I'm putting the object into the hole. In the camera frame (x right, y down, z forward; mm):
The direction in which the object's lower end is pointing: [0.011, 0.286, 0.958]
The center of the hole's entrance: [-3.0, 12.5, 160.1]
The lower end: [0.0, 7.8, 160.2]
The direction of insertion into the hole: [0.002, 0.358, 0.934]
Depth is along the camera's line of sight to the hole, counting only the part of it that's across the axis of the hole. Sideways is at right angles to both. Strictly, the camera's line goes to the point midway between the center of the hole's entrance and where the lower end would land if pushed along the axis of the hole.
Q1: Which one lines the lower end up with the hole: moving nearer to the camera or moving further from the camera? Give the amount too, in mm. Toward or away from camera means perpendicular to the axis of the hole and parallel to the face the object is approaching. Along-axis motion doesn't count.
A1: Nearer, 4.3 mm

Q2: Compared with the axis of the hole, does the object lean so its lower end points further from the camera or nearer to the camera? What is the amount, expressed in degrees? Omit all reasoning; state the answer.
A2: Further, 4 degrees

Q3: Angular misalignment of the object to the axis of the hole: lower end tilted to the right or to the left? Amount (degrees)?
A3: Right, 1 degree

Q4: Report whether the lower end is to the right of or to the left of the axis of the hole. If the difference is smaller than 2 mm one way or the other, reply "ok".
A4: Right
